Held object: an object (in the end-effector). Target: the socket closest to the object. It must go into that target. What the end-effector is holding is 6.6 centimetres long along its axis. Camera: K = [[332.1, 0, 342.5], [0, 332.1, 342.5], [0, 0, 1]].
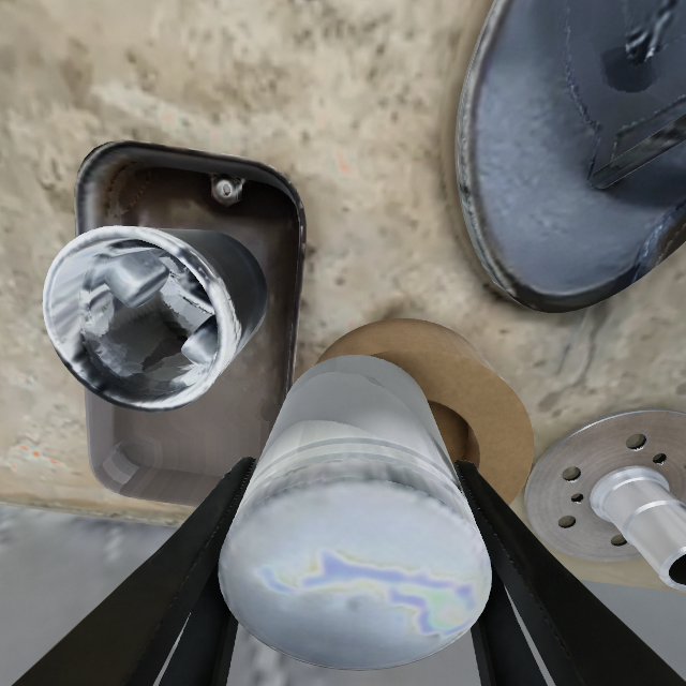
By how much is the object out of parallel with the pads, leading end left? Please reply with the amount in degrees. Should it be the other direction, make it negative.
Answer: 0
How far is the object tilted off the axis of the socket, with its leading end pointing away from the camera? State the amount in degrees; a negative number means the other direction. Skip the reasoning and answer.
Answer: 0
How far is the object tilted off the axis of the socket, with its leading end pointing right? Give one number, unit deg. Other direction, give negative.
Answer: -1
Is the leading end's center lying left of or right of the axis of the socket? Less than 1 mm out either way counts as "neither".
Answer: left
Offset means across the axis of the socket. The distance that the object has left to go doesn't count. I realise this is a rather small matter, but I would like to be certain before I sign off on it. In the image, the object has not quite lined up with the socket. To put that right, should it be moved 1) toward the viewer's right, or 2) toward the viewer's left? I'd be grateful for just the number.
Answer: 1
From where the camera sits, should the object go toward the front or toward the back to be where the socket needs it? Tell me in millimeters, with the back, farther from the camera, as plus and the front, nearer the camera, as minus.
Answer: +22.7 mm
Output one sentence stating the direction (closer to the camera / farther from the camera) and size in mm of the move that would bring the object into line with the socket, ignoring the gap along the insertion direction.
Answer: Move it 22.7 mm farther from the camera.
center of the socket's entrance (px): (408, 461)
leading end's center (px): (355, 425)
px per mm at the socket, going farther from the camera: 1.9
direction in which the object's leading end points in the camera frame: [0.03, -0.35, 0.94]
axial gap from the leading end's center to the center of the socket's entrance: 4.2 mm
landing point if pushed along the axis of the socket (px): (355, 418)
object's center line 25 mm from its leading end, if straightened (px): (354, 470)
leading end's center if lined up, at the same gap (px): (409, 468)
